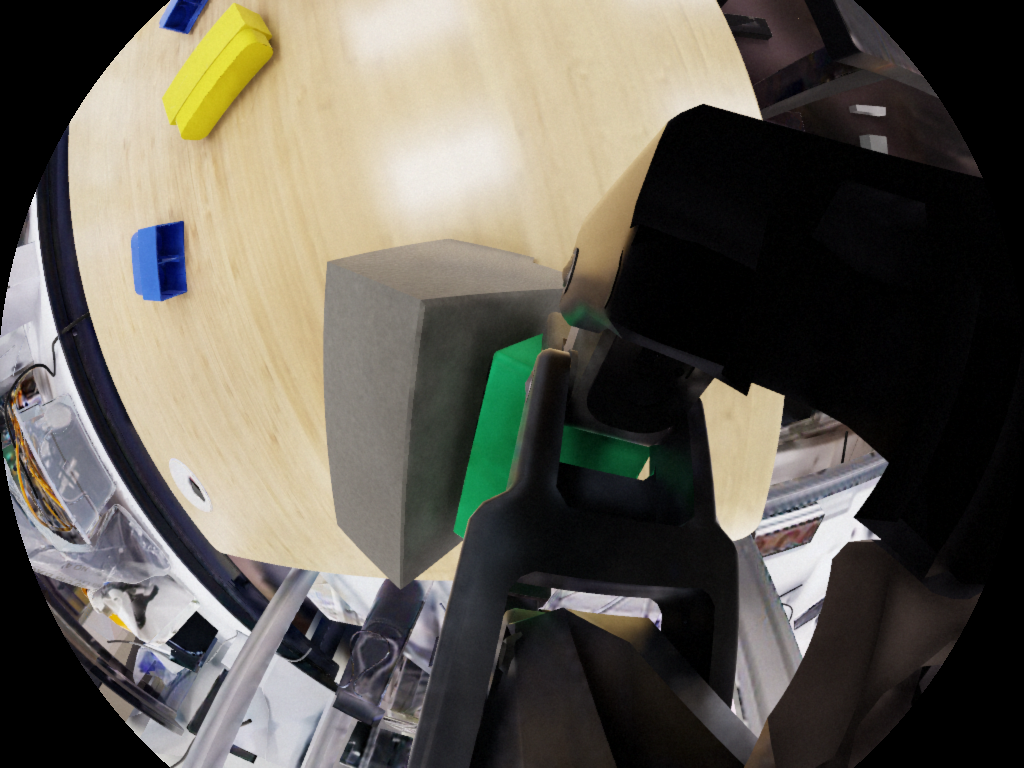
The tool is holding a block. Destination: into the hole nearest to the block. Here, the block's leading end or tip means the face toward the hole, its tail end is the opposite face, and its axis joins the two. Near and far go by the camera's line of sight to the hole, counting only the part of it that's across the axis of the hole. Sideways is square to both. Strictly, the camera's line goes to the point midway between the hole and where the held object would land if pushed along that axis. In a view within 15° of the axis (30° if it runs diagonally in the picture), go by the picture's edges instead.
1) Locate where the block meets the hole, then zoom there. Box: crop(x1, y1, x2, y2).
crop(300, 160, 750, 610)
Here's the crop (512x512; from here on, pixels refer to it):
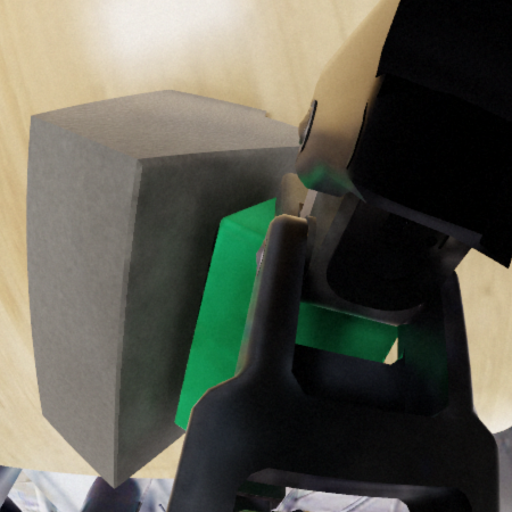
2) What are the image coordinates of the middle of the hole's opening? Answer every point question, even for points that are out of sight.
(230, 318)
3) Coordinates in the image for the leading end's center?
(226, 315)
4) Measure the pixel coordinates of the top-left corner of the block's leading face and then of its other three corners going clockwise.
(220, 217), (284, 193), (230, 370), (173, 424)
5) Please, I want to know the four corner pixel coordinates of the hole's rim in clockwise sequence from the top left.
(216, 226), (290, 202), (239, 371), (175, 422)
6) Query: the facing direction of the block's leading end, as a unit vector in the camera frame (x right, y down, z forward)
[-0.84, -0.41, 0.36]
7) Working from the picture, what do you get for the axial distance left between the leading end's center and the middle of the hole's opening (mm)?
4.1
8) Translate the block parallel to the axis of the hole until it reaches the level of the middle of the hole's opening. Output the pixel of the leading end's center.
(214, 307)
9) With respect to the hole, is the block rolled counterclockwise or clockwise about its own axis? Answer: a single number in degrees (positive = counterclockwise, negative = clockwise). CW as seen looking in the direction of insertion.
0
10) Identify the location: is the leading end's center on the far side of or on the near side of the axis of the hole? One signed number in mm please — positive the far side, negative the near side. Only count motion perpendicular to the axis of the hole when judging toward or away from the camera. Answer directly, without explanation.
-13.7
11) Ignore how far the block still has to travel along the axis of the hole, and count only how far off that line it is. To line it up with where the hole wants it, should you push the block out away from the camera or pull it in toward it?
Push out
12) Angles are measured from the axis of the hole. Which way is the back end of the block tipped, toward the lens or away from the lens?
Away from the lens
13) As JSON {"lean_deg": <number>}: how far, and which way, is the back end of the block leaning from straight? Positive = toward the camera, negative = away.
{"lean_deg": -4}
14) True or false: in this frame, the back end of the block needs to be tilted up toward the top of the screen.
False
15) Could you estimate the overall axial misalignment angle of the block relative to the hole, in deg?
5
